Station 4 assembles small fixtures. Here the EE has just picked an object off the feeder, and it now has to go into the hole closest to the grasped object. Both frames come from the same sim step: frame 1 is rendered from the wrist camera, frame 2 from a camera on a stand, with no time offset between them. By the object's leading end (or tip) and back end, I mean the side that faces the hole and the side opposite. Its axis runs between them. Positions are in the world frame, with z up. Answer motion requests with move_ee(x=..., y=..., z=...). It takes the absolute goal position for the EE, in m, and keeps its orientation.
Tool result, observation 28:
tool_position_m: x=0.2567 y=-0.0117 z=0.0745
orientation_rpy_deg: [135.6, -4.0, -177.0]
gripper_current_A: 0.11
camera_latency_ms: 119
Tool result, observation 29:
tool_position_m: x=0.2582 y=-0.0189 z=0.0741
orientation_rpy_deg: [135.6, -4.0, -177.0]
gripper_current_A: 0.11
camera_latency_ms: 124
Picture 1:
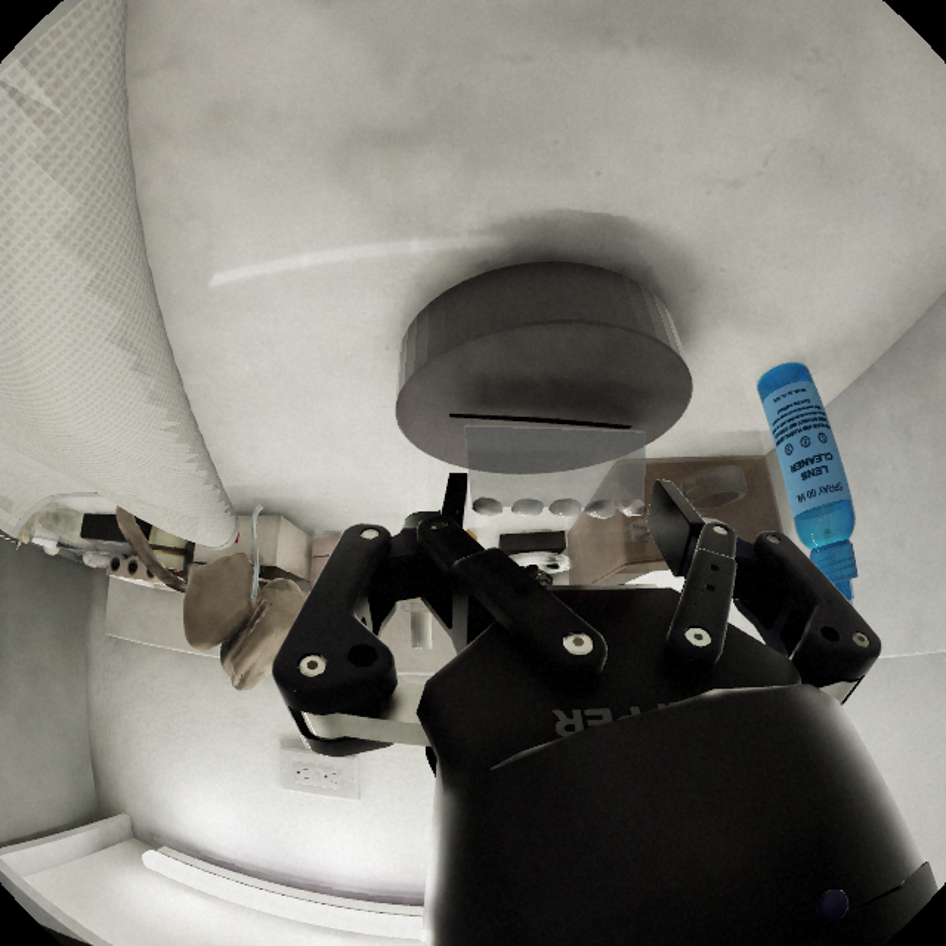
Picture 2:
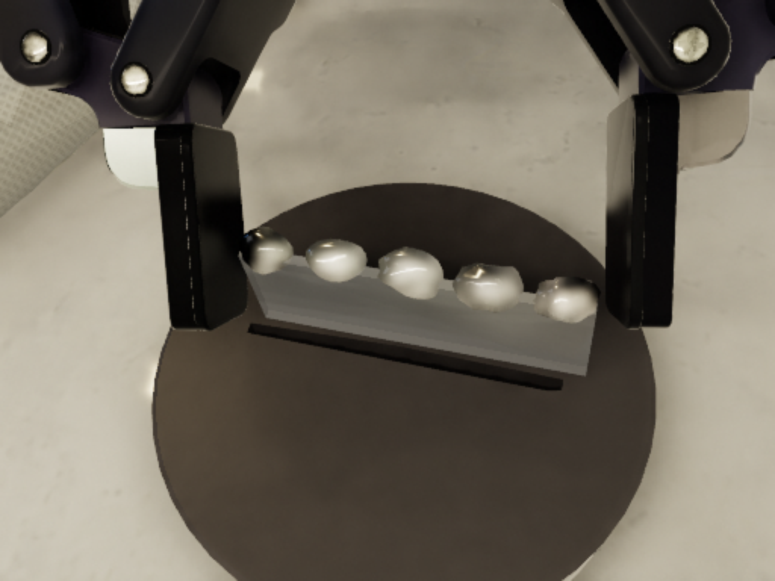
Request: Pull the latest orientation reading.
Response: [135.6, -4.0, -177.0]

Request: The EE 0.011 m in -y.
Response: move_ee(x=0.2582, y=-0.0299, z=0.0741)

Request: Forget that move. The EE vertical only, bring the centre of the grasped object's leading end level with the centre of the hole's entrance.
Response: move_ee(x=0.2582, y=-0.0189, z=0.0703)

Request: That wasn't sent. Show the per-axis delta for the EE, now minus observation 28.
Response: x=0.0015 y=-0.0072 z=-0.0004
